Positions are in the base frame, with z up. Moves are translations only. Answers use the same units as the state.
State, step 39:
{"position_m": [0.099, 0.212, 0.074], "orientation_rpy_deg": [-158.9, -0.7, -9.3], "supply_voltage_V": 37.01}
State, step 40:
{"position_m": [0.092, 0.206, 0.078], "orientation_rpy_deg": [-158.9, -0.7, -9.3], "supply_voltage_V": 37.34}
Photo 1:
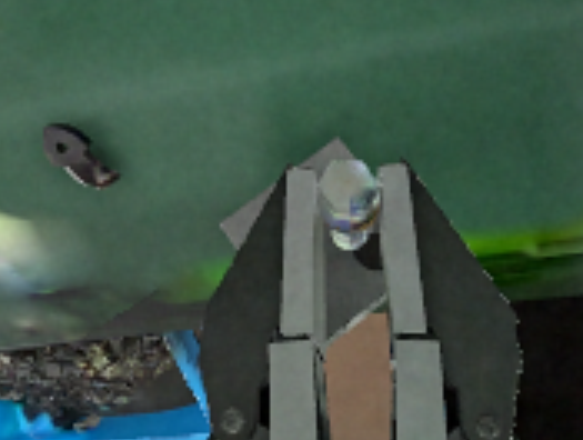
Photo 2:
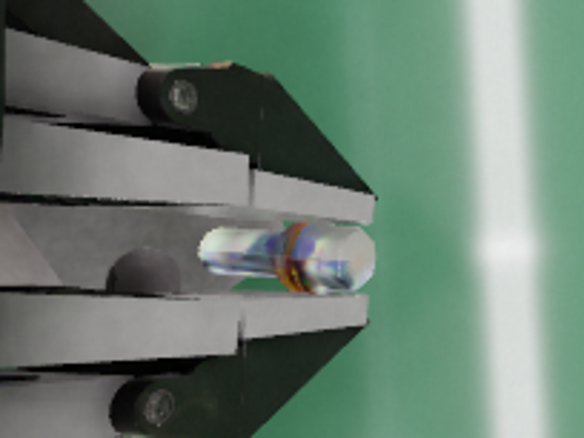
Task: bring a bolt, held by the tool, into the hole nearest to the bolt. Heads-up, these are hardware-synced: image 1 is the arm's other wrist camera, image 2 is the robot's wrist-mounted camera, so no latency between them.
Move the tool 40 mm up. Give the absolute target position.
[0.092, 0.206, 0.118]
